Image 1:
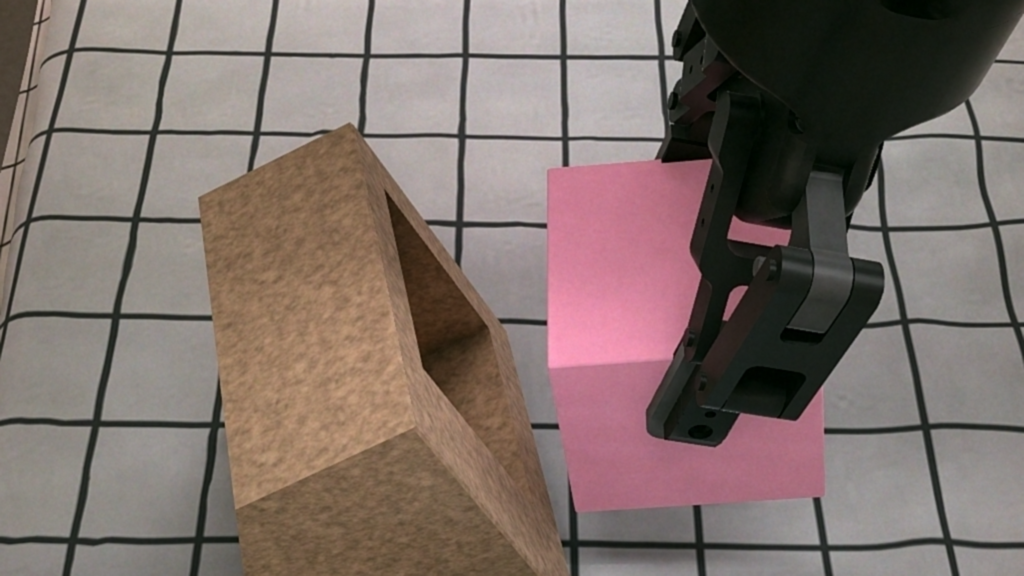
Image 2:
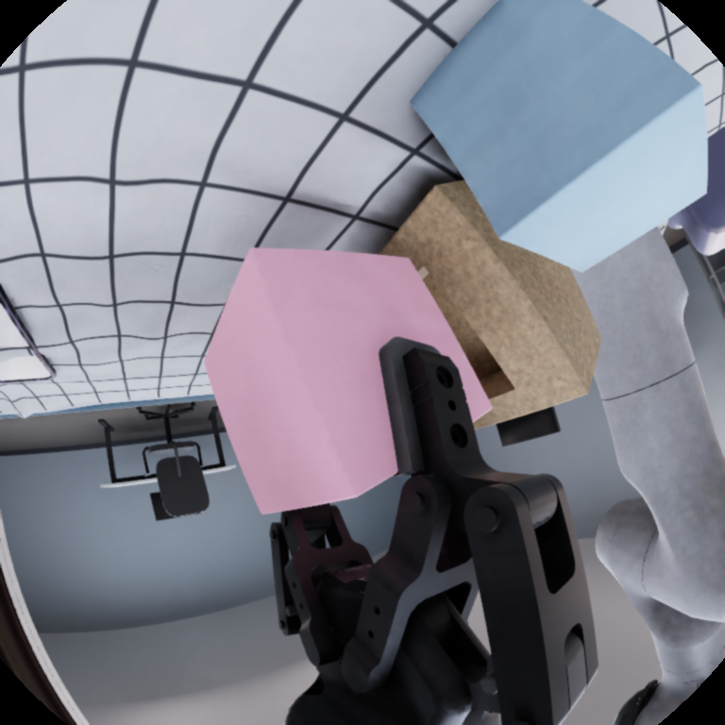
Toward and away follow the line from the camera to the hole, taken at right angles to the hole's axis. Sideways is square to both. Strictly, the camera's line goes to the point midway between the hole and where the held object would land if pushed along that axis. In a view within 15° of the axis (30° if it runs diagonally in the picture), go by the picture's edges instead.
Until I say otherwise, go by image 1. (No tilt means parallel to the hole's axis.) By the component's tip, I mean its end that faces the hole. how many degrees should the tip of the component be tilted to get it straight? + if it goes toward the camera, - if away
-5°
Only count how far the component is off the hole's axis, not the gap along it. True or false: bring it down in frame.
False
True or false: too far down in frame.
True
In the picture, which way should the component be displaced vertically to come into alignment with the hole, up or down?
Up
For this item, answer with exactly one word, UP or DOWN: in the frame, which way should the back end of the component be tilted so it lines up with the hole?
UP
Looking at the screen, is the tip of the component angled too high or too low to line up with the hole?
Too high
